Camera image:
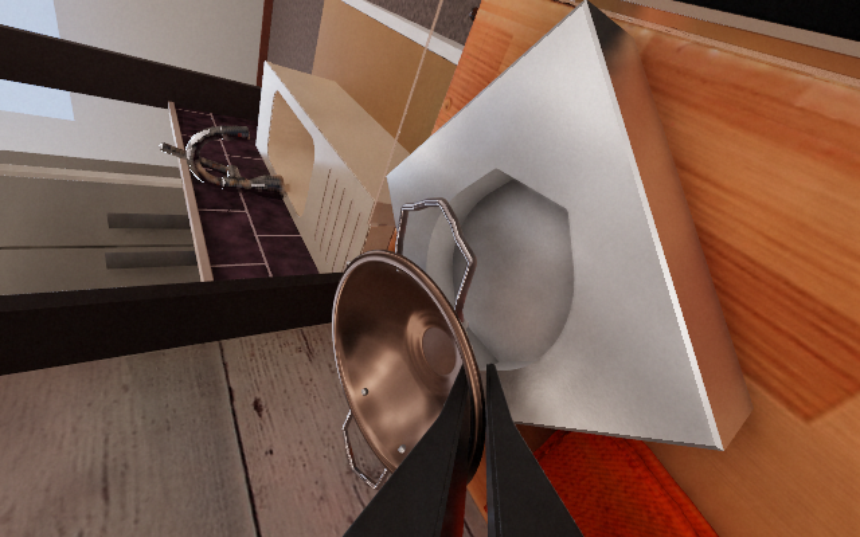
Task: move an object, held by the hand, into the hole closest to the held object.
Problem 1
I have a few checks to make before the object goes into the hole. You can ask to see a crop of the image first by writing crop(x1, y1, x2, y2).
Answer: crop(240, 0, 760, 520)
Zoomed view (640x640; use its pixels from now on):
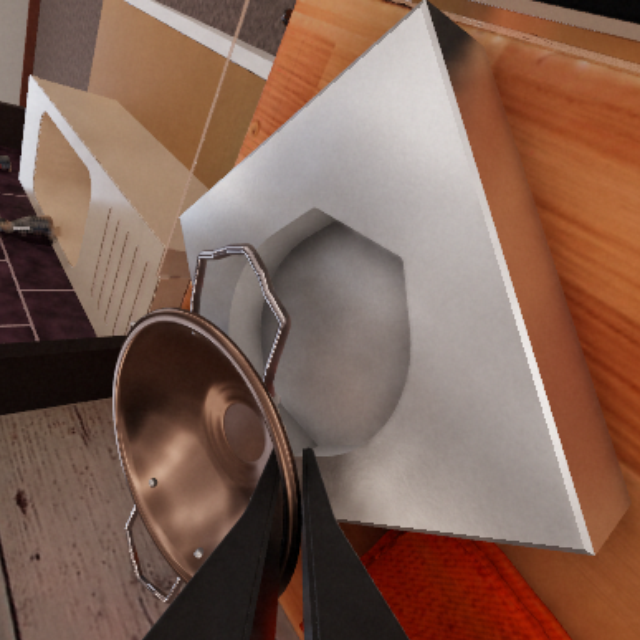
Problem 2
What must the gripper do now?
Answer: Swing the object's back end 5° up in the image, pivoting on its leading end. Shift the object 29.8 mm up in the image and 23.7 mm toward the camera. Then slide it straight in.
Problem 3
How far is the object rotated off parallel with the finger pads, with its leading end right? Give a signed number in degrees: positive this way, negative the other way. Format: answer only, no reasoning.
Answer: 39
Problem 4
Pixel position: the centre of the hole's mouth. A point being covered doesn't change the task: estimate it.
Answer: (300, 339)
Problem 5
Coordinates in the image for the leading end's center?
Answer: (245, 431)
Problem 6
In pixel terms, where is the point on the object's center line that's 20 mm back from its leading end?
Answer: (203, 448)
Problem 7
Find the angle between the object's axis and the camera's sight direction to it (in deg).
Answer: 53°
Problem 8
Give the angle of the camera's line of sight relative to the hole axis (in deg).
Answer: 43°
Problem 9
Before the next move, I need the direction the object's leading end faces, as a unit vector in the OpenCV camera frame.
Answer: [0.76, -0.15, 0.64]
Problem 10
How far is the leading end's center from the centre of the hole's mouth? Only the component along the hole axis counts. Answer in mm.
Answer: 15.1 mm
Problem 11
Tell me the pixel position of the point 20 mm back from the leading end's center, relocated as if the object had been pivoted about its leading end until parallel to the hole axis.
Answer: (202, 443)
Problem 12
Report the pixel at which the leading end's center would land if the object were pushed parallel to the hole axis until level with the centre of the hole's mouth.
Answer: (274, 424)
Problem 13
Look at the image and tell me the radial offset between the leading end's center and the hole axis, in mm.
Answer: 38.1 mm
